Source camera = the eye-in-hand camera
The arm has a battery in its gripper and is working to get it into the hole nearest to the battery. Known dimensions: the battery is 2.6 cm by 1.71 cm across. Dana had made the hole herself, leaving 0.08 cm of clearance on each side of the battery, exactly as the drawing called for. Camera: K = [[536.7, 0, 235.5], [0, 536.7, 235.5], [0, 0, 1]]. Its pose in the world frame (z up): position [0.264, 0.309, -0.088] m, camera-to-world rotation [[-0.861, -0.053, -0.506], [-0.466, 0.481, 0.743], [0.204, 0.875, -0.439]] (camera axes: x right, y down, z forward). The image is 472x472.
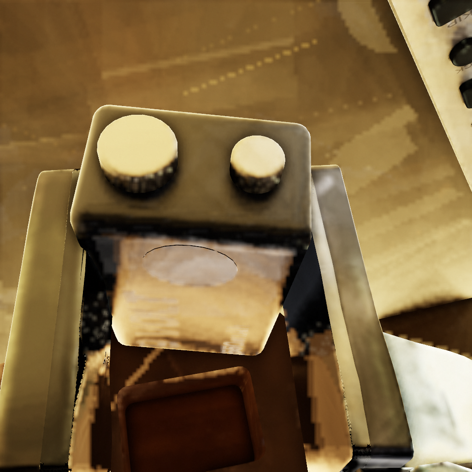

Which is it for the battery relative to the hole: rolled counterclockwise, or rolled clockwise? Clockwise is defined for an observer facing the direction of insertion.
Clockwise

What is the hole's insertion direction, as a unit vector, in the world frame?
[-0.39, 0.92, 0.00]

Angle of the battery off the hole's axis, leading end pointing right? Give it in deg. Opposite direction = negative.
1

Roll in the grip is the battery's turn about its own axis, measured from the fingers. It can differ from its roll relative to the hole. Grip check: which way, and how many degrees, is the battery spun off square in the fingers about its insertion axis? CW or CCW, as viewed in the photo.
CW 8°

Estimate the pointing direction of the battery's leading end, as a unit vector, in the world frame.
[-0.40, 0.91, 0.00]

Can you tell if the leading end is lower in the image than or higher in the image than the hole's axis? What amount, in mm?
Higher, 17.4 mm

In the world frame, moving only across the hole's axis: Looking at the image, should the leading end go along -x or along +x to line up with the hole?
+x

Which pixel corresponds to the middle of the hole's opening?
x=190, y=422

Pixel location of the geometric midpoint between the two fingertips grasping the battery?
x=196, y=214

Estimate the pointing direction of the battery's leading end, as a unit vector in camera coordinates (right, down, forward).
[-0.08, 0.46, 0.88]

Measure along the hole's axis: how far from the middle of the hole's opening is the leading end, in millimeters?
Can't tell exactly from nearly end-on: roughly 11 to 24 mm. A look from the side would settle it.

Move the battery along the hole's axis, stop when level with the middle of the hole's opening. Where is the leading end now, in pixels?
x=192, y=338

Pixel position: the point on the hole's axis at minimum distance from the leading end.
x=192, y=405
